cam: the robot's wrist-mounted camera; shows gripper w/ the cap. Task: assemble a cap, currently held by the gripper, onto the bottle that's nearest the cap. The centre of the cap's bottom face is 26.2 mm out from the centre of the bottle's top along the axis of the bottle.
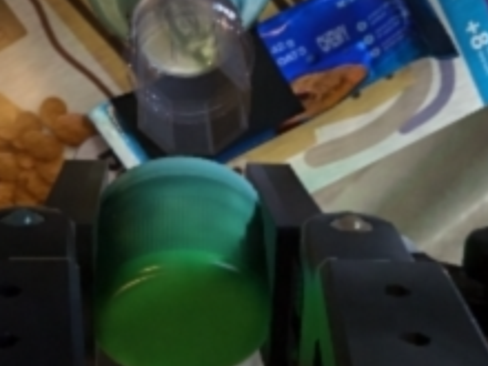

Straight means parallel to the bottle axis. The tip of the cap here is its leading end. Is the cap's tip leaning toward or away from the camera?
It's leaning toward the camera.

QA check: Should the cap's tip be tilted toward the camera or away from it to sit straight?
The tip should be tilted 3° away from the camera.

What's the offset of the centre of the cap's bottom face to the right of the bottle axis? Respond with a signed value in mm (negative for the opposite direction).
-3.6

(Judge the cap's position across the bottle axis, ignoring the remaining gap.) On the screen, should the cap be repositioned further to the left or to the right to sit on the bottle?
It should be repositioned further to the right.

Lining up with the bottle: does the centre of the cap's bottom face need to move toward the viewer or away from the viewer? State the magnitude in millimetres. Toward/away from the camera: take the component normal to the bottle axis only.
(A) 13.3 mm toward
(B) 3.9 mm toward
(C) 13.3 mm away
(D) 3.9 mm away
B

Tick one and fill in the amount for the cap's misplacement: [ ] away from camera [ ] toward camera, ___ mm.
Away from camera, 3.9 mm
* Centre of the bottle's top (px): [193, 108]
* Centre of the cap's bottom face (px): [178, 224]
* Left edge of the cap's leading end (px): [92, 228]
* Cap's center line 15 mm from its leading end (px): [180, 297]
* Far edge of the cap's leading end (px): [183, 284]
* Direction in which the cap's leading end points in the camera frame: [0.00, -0.60, 0.80]
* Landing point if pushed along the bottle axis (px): [174, 129]
